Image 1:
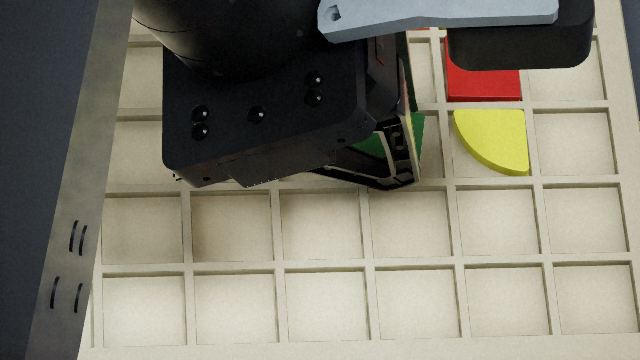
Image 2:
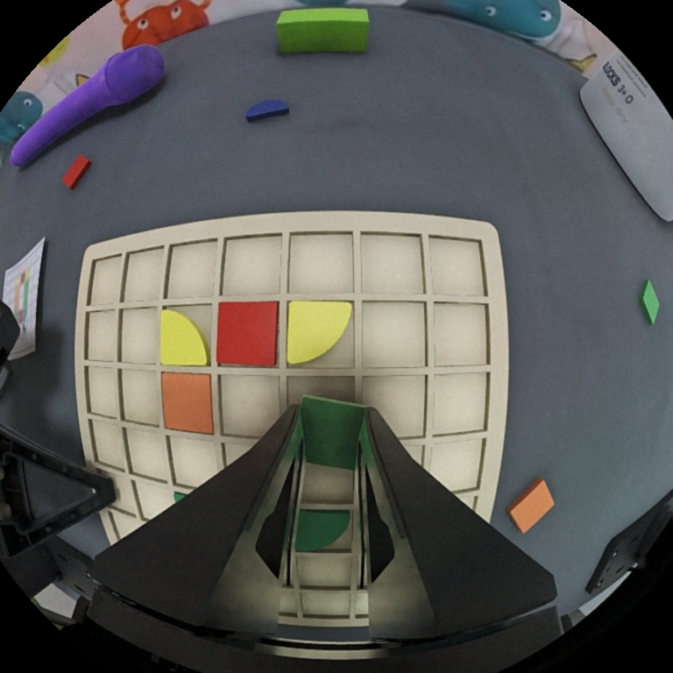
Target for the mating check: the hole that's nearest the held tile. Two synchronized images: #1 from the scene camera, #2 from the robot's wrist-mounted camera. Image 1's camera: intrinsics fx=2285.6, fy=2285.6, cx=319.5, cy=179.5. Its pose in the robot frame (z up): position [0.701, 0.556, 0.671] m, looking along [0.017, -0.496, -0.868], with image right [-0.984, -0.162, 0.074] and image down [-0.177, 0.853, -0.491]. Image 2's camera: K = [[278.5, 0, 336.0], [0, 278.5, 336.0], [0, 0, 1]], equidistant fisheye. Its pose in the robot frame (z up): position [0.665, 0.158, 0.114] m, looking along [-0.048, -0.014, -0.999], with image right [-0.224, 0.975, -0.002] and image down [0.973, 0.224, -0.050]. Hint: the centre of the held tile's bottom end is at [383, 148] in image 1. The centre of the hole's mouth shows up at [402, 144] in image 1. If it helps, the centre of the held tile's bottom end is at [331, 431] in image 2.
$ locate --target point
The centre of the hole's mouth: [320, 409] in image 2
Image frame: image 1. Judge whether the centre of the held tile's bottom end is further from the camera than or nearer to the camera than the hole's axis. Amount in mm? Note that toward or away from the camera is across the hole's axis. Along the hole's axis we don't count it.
nearer, 6 mm
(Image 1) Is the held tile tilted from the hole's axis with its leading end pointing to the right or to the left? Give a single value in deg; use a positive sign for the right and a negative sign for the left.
2
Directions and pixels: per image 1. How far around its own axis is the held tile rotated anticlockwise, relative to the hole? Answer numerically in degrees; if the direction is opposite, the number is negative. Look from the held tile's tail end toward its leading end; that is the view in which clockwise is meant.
-11
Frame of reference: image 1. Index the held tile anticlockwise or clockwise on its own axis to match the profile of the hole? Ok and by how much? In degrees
anticlockwise, 11°
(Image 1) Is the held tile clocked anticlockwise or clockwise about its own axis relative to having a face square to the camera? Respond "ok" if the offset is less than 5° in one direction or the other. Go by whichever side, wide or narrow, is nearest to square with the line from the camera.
ok
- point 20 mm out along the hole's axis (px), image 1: [409, 114]
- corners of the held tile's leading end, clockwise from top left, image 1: [350, 111], [424, 120], [417, 185], [341, 175]
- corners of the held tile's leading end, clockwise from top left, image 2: [303, 393], [370, 405], [357, 465], [293, 454]
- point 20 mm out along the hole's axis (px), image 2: [316, 422]
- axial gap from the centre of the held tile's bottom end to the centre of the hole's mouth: 5 mm
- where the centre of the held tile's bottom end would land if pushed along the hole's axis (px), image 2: [331, 427]
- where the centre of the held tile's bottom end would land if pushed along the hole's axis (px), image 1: [382, 155]
